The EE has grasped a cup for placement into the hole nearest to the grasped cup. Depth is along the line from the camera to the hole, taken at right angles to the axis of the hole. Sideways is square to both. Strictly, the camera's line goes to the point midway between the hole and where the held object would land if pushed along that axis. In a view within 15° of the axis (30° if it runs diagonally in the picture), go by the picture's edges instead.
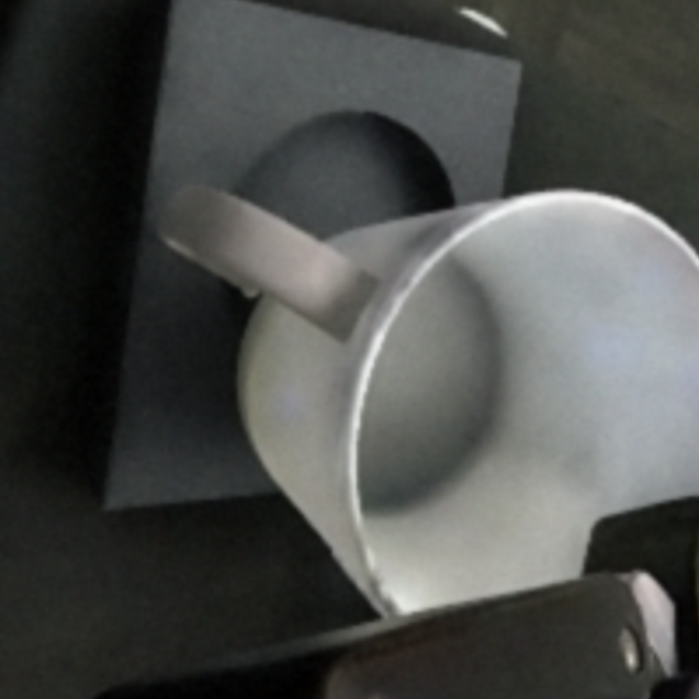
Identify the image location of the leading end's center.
(372, 366)
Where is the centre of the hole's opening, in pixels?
(346, 242)
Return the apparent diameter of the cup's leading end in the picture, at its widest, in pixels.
282
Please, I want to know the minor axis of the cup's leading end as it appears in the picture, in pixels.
247
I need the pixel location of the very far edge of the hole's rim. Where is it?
(441, 295)
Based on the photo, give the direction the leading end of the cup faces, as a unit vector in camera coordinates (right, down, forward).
[-0.46, 0.05, 0.89]
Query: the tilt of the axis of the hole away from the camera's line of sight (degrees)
29
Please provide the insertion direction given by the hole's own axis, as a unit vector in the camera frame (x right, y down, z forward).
[-0.55, -0.14, 0.82]
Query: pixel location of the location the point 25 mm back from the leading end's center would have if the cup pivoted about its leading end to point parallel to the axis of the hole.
(427, 401)
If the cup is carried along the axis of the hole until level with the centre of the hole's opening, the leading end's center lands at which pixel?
(330, 340)
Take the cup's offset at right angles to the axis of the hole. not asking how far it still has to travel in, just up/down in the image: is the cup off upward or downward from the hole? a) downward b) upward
a
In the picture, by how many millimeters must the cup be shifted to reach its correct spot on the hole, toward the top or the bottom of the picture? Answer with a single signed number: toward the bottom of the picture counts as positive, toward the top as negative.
-23.7 mm
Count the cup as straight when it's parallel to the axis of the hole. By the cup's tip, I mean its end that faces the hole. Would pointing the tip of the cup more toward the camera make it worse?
No
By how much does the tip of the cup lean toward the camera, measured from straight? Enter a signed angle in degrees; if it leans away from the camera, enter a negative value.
-11°
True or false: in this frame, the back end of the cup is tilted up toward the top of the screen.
True
